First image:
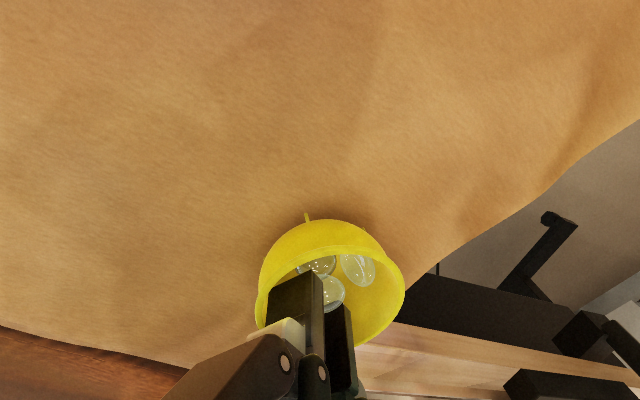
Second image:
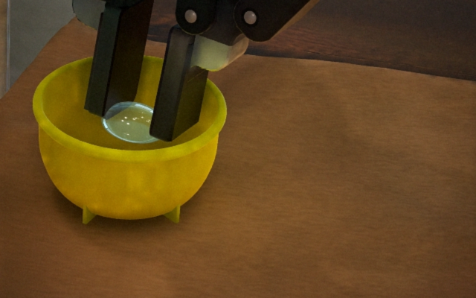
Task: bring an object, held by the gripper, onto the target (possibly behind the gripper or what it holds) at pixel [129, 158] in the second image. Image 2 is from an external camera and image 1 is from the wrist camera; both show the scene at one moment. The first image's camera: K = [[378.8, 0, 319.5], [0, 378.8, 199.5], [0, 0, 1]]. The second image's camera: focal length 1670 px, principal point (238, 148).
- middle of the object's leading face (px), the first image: (320, 288)
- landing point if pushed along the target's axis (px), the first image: (316, 272)
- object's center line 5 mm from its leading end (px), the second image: (135, 117)
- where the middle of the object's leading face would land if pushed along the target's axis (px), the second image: (131, 157)
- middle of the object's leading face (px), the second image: (132, 131)
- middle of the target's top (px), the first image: (318, 271)
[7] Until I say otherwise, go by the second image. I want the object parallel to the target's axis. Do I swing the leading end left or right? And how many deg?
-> right, 7 degrees
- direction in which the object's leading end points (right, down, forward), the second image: [-0.20, 0.87, 0.46]
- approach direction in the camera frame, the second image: [-0.08, 0.84, 0.54]
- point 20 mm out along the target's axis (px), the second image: (132, 104)
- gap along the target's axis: 0.97 cm
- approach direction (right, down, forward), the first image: [-0.19, -0.54, 0.82]
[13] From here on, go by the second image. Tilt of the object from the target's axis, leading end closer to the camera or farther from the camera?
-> closer
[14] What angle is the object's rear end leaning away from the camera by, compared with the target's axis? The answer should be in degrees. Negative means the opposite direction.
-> 5
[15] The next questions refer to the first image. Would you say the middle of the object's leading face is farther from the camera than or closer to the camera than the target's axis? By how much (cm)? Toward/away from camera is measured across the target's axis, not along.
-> farther, 0.02 cm
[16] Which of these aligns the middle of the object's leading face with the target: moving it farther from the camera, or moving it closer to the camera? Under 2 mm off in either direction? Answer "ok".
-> ok
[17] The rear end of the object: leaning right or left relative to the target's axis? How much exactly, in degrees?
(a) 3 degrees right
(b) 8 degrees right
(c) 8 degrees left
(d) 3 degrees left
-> c
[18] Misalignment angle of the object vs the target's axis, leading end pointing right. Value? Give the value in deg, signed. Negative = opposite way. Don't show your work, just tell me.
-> 8
